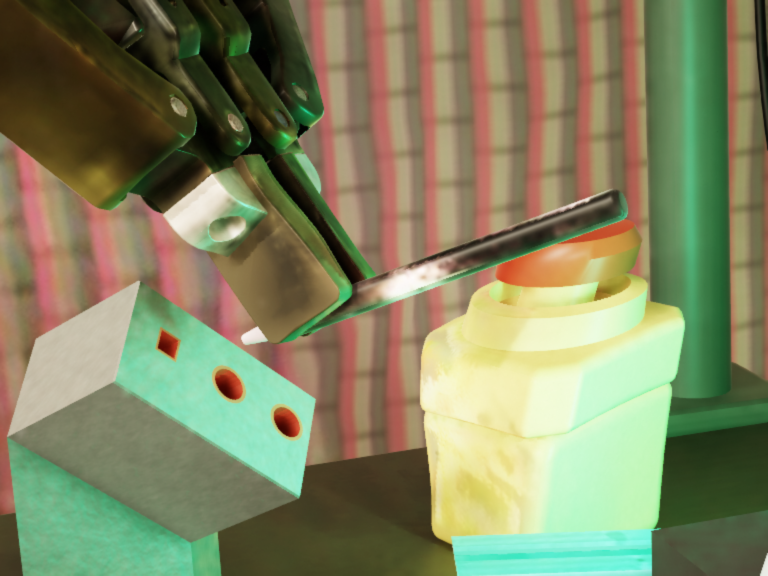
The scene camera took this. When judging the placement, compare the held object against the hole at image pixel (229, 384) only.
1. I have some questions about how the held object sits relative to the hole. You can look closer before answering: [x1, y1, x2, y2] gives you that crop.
[110, 270, 270, 430]
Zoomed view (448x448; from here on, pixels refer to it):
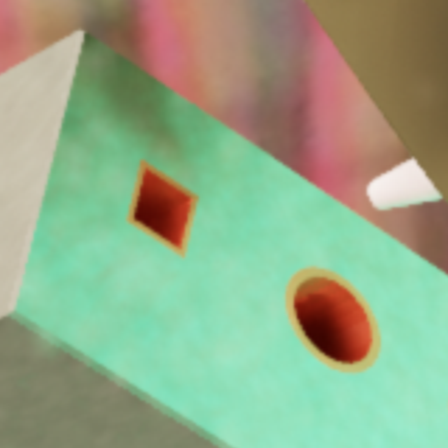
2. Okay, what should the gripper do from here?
Swing the held object's back end 6° up in the image and 12° toward the camera, pivoting on its leading end. Move the held object 7.7 mm down in the image and 3.0 mm away from the camera. Then push it straight in.
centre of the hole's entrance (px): [333, 320]
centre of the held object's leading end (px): [375, 196]
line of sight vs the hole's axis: 48°
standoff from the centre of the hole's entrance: 12.8 mm
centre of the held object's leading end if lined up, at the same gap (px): [437, 269]
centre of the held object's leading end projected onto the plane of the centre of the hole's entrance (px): [271, 248]
